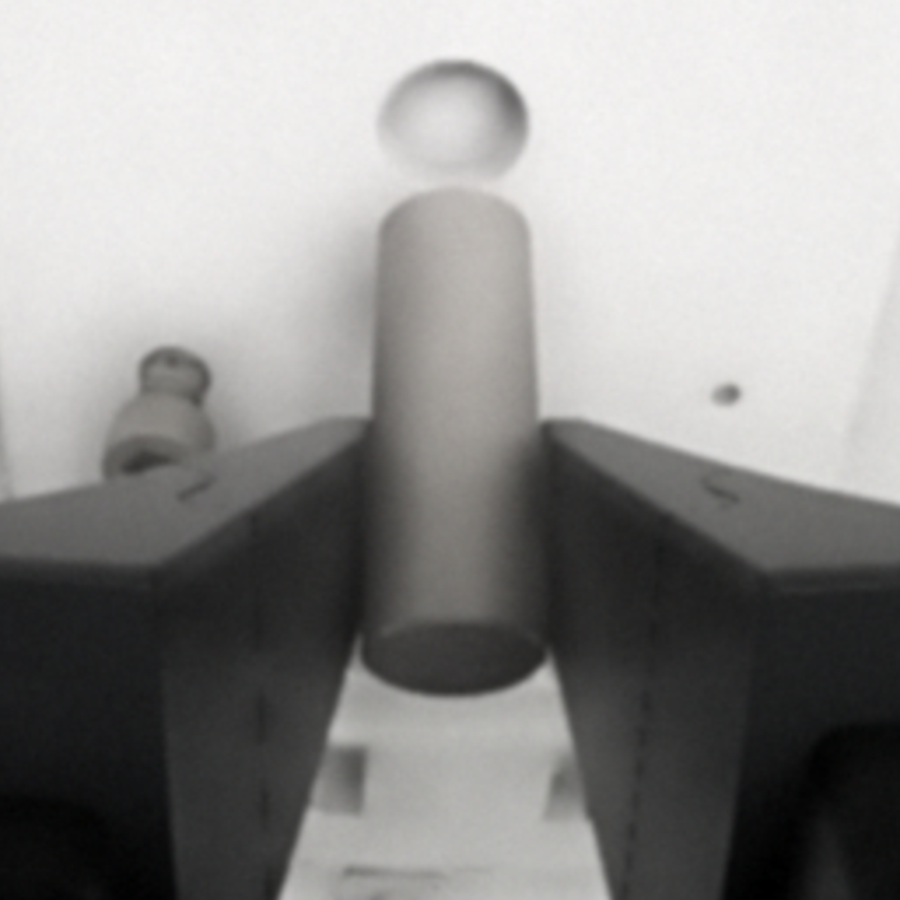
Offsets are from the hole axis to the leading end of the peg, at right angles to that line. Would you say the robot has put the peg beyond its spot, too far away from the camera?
Yes
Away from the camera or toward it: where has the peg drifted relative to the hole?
Away from it
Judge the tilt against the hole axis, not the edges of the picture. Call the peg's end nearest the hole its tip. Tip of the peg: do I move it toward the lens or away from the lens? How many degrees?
Away from the lens, 16°
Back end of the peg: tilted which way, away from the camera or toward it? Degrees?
Away from the camera, 16°
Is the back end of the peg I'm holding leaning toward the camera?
No.
